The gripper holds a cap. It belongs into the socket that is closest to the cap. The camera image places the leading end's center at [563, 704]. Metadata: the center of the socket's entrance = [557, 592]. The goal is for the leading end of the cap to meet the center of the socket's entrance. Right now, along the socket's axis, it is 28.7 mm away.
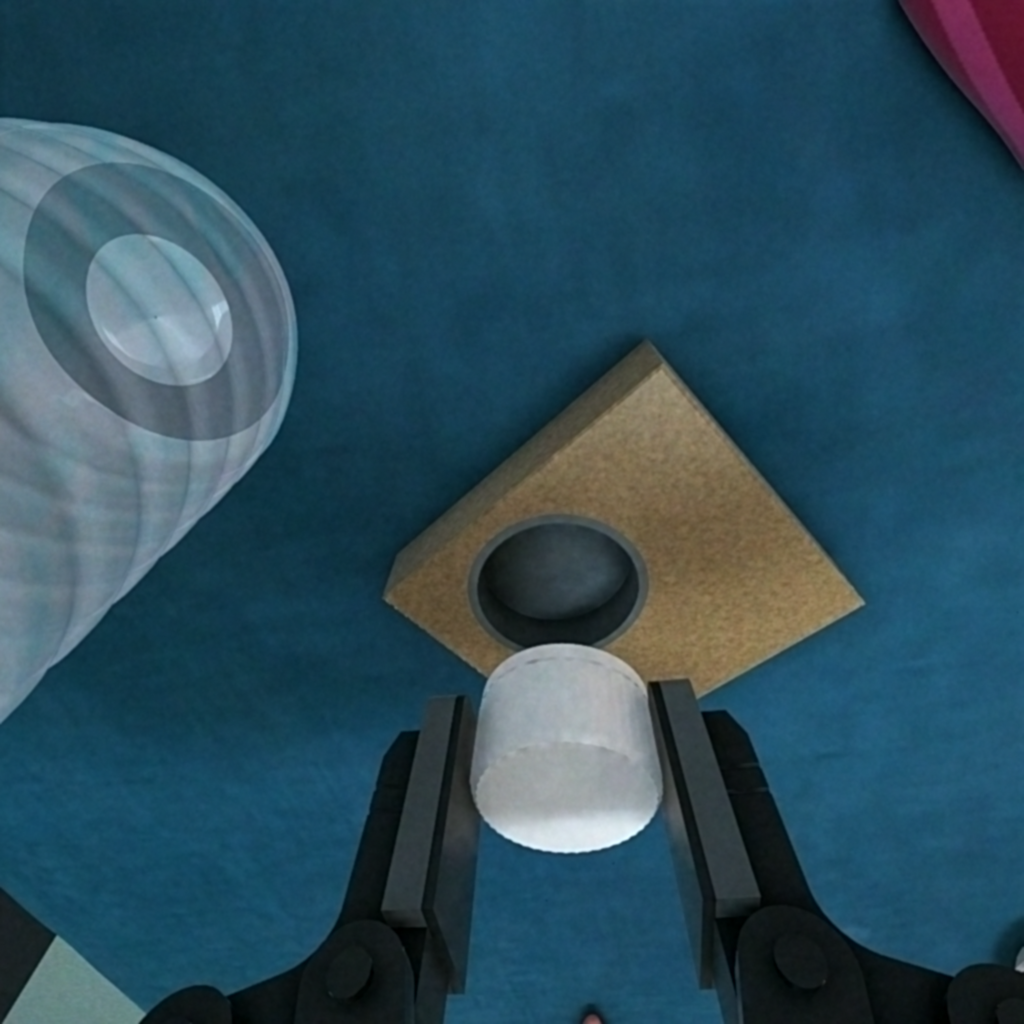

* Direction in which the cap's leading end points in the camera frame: [0.04, -0.51, 0.86]
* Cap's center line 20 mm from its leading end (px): [567, 800]
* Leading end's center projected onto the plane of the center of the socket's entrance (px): [557, 609]
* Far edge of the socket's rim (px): [561, 652]
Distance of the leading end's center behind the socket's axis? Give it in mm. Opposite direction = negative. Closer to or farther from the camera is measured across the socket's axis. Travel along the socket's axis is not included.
5.1
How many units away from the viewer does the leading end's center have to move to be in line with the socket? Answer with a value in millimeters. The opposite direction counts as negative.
-5.1
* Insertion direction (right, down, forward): [0.03, -0.50, 0.86]
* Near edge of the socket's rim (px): [553, 522]
